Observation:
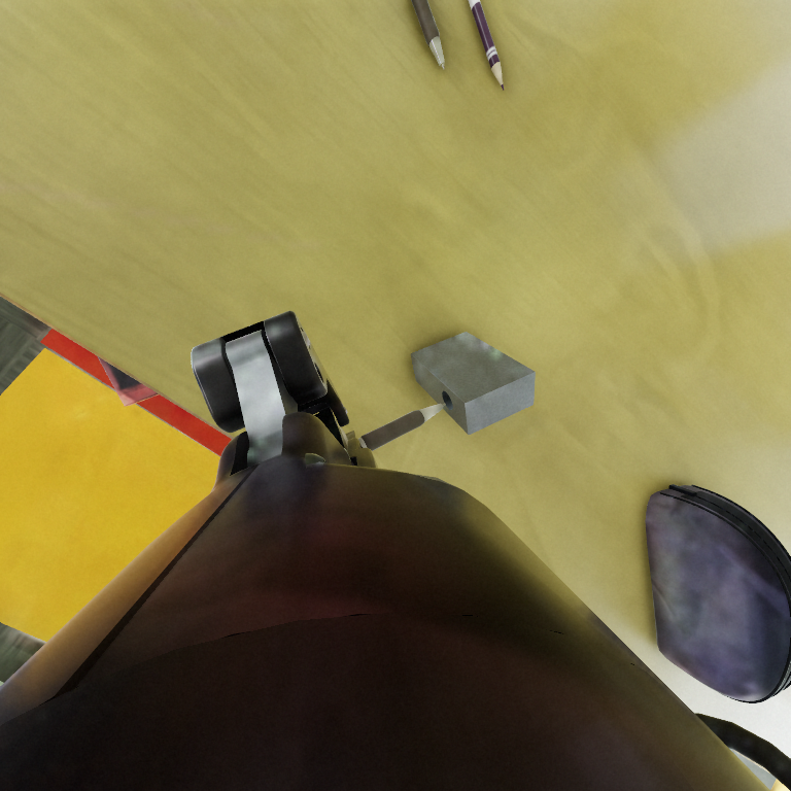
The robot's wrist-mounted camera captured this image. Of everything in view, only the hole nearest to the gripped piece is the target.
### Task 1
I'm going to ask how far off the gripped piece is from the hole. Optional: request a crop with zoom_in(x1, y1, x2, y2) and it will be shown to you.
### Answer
zoom_in(380, 350, 490, 460)
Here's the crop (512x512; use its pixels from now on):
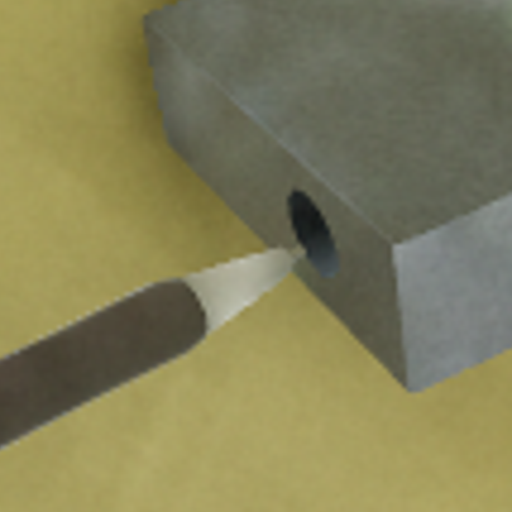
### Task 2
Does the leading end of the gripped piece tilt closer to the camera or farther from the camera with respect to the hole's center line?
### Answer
Farther
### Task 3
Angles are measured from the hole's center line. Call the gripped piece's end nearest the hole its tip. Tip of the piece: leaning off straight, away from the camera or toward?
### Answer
Away
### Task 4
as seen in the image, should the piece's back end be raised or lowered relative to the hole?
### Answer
it should be raised.
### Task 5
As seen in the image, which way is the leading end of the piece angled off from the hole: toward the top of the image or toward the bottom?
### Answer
top
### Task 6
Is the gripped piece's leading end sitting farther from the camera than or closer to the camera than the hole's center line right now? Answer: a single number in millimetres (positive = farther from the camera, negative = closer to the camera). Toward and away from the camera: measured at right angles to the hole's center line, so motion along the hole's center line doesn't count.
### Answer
-7
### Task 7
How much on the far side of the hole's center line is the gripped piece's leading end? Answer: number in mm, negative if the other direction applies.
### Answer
-7
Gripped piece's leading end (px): (303, 250)
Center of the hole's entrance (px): (313, 234)
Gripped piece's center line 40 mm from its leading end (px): (46, 379)
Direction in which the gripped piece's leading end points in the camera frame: [0.85, -0.39, 0.35]
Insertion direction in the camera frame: [0.90, -0.38, 0.20]
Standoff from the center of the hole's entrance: 5 mm
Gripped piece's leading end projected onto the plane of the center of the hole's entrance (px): (334, 237)
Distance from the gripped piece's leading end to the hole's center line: 7 mm
